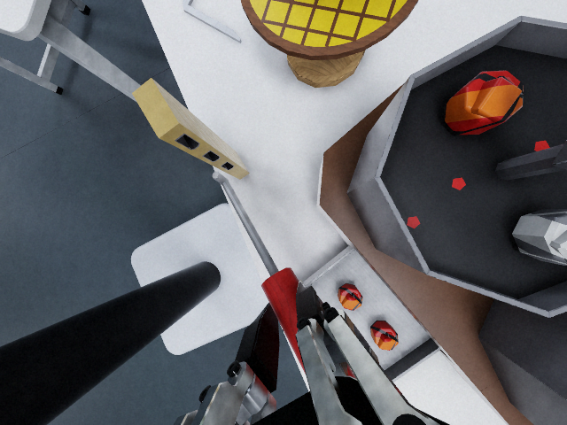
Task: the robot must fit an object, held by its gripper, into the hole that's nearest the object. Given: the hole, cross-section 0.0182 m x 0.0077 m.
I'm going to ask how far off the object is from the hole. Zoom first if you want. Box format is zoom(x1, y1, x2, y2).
zoom(170, 140, 280, 250)
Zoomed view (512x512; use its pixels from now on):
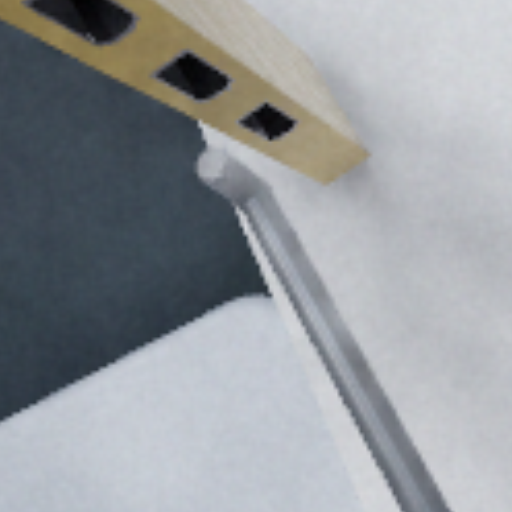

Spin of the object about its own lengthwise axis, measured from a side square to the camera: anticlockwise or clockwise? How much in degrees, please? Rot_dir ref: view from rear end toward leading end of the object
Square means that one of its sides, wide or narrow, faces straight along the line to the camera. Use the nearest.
18° anticlockwise

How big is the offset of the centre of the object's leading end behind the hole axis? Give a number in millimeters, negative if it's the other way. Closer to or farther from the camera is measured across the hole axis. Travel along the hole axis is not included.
8.8

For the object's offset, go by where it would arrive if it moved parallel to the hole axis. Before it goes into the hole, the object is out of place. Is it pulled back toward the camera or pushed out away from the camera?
Pushed out

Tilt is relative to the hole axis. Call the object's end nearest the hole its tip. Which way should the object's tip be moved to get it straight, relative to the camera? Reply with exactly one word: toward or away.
toward

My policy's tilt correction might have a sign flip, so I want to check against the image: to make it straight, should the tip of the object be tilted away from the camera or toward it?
The tip should be tilted toward the camera.

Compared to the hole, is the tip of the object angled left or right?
Right.
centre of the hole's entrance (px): [196, 78]
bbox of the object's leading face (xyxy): [195, 142, 262, 193]
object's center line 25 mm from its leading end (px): [281, 262]
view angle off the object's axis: 49°
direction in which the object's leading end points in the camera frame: [-0.51, -0.77, 0.39]
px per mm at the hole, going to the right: 5.3
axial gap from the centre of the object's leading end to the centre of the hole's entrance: 15.7 mm
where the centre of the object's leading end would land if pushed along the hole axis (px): [192, 106]
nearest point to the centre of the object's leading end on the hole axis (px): [237, 145]
